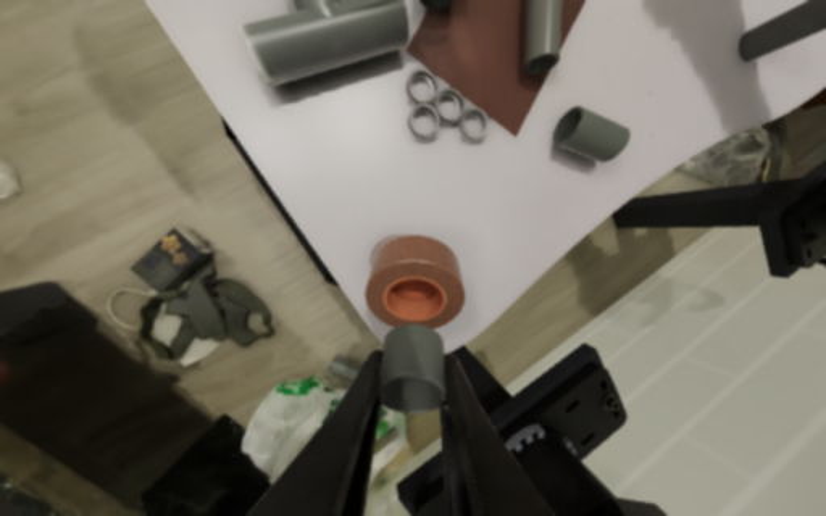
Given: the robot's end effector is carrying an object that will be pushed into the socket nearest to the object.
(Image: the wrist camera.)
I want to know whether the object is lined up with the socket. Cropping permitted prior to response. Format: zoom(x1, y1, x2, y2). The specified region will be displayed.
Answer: zoom(330, 220, 530, 420)
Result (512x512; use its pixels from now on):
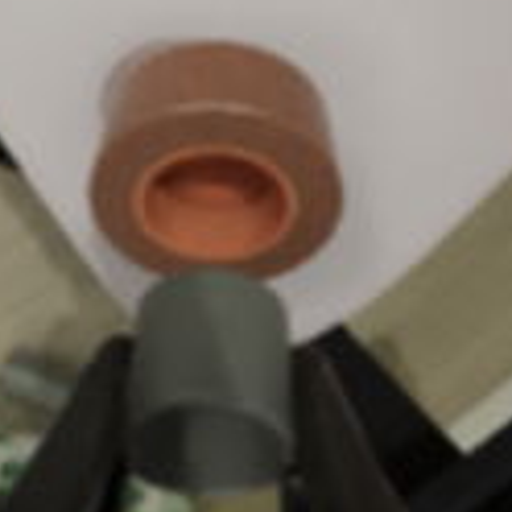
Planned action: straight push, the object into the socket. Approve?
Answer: No. Tilt the object's rear end 4° to the far side, pivoting on its leading end. Then slide it straight in.
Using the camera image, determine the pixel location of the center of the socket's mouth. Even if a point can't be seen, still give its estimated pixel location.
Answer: (215, 208)
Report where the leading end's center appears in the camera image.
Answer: (211, 321)
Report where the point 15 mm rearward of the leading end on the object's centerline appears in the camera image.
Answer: (208, 405)
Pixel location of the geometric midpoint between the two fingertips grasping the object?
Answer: (209, 366)
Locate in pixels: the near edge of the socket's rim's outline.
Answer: (217, 153)
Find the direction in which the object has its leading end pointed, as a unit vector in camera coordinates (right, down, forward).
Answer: [0.04, -0.53, 0.85]
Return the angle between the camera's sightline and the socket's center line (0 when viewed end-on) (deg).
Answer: 46
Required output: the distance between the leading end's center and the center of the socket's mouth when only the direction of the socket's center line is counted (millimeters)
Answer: 26
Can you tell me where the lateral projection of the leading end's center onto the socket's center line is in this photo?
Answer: (210, 321)
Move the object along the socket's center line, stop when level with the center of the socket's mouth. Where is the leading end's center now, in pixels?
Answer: (216, 208)
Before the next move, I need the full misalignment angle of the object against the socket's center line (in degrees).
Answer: 4
